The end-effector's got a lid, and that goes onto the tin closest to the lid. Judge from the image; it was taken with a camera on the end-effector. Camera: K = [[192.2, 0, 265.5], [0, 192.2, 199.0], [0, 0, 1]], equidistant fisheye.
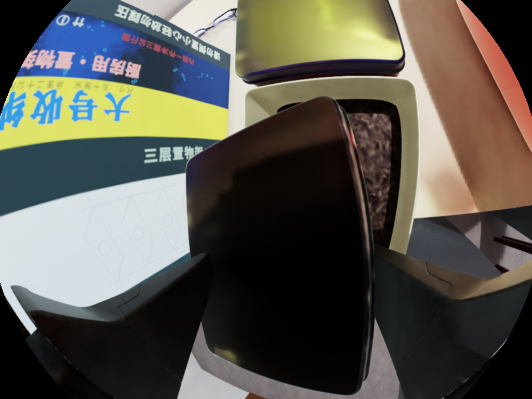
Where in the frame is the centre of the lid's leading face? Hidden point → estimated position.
(266, 262)

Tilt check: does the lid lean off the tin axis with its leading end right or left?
Right

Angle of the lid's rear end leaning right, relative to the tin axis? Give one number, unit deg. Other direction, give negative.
-7.7

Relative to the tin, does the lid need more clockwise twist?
Yes.

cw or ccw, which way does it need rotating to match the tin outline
cw

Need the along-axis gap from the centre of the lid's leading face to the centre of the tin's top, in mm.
23 mm

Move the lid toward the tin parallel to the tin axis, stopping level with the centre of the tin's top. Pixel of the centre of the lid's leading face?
(285, 243)

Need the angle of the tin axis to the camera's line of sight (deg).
17.3°

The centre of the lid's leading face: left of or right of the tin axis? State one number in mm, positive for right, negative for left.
-19

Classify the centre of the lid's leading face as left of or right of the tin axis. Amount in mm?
Left, 19 mm

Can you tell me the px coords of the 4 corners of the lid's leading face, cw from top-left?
(197, 161), (342, 100), (366, 383), (218, 346)

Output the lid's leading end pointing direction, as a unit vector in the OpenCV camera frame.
[0.57, 0.07, 0.82]

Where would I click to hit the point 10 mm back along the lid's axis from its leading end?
(252, 267)

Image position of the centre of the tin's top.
(324, 202)

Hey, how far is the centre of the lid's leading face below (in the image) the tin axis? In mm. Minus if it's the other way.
25

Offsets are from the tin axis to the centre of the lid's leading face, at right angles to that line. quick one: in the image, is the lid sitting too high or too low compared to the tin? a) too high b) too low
b

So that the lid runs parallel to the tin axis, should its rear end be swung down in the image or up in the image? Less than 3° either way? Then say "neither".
Down

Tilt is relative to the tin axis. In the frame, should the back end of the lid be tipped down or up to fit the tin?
down

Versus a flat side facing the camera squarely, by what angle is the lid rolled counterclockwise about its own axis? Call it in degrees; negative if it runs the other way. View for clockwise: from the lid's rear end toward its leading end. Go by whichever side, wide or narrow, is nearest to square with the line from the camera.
-16.7

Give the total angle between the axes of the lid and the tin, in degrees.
17.1°
